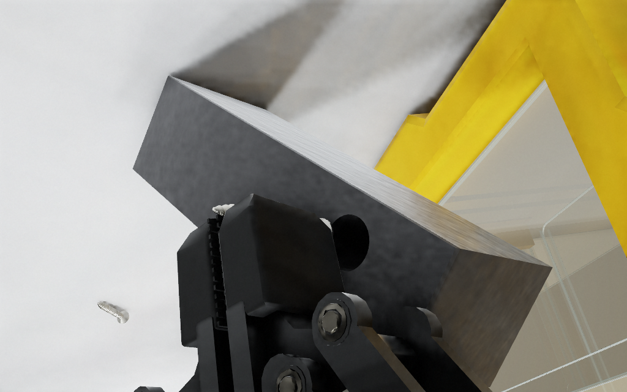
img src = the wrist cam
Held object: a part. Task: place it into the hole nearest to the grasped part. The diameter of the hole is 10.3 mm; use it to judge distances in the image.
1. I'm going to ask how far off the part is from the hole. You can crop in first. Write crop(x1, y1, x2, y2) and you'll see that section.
crop(200, 150, 420, 370)
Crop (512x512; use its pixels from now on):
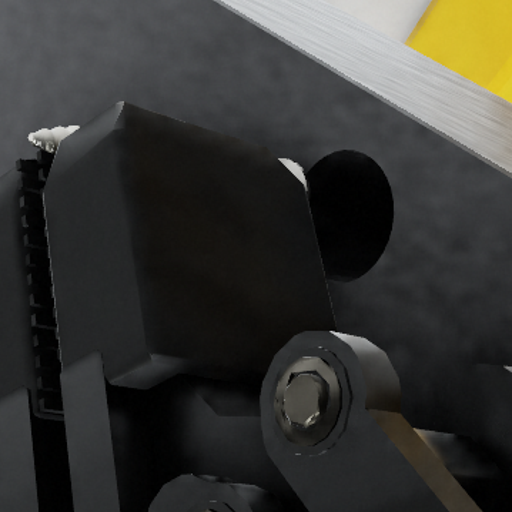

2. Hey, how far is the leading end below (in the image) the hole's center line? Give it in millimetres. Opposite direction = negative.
-0.4

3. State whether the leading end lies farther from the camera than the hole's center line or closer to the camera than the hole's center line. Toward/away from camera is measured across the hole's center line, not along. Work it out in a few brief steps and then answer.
Leading end at (279, 200), hole at (341, 216)
Gap along the axis ≈ 0.3 mm
Pushed straight in, it lands at (282, 200)
Its miss has a component of 60.6 px farther from the camera
Scale that way ≈ 9.42 px/mm
Offset = 60.6 / 9.42 = 6.4 mm
So: farther

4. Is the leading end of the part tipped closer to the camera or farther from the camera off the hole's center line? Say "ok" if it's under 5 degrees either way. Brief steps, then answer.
Leading end at (279, 200)
20 mm back along its center line: (90, 152)
If it were straight, that would be at (86, 166)
The difference has a component of 1.2 px closer to the camera
At about 8.98 px/mm, that's 1.2 / 8.98 = 0.1 mm
Its back end leans asin(0.1 / 20) = 0° that way
So: ok

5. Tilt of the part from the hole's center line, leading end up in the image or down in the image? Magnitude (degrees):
3 degrees down

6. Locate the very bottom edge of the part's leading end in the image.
(271, 241)

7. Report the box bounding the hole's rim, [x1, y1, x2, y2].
[291, 149, 393, 283]

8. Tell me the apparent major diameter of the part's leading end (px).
83

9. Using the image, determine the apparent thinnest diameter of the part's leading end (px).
61

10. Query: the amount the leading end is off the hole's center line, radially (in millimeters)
6.4
